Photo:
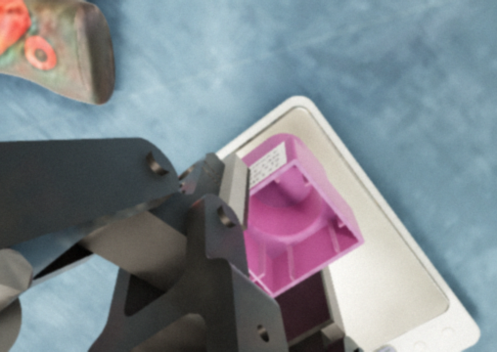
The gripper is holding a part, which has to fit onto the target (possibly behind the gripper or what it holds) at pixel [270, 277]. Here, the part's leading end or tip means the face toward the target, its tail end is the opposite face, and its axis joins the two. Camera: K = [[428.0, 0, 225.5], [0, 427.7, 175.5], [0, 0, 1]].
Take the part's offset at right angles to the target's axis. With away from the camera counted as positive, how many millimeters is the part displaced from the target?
-31.6 mm
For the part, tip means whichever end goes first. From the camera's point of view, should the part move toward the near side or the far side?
Toward the far side.
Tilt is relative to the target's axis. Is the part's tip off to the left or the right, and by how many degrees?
The left, 5°
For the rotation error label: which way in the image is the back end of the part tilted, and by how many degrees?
Right, 5°
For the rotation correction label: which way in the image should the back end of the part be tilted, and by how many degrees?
Left, 5°
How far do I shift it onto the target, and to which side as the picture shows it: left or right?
14.6 mm to the right
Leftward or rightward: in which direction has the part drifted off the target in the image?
Leftward
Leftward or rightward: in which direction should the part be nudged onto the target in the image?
Rightward
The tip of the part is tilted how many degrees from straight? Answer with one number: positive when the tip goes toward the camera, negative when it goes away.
+7°
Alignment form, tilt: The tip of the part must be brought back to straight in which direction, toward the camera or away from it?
The tip must be brought back 7° away from the camera.
